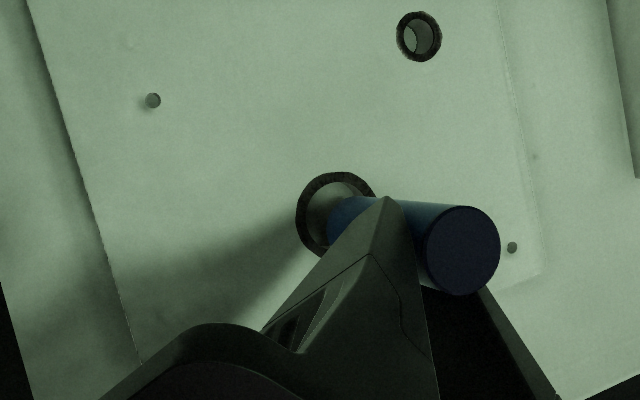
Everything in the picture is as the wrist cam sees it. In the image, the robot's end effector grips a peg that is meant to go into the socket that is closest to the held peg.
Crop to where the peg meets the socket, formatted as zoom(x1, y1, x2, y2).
zoom(280, 80, 520, 320)
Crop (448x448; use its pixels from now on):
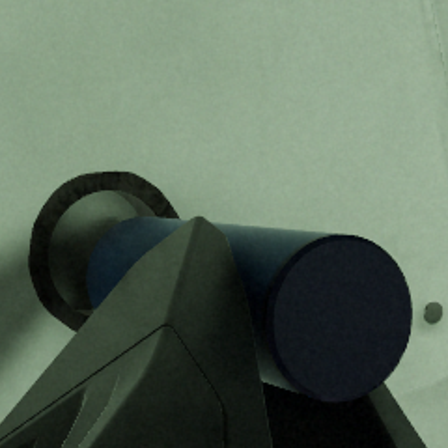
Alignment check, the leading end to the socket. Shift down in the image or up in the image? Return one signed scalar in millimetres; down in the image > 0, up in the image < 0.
-1
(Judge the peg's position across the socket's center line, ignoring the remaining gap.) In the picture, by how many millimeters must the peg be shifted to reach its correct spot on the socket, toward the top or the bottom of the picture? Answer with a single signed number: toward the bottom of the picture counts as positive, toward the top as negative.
-1 mm
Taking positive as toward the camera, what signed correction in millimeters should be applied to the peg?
+4 mm
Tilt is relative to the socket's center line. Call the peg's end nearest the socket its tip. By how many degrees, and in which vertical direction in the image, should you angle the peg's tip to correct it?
2.6° up
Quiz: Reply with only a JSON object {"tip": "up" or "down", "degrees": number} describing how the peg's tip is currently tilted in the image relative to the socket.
{"tip": "down", "degrees": 2.6}
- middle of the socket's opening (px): (109, 254)
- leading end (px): (141, 276)
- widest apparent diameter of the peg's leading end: 121 px
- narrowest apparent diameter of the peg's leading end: 111 px
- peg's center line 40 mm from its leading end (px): (294, 308)
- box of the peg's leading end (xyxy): [85, 216, 196, 336]
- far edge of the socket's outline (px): (166, 273)
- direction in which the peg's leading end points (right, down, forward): [-0.33, -0.04, 0.94]
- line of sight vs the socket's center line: 22.0°
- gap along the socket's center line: 2 mm
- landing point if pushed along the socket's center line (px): (136, 274)
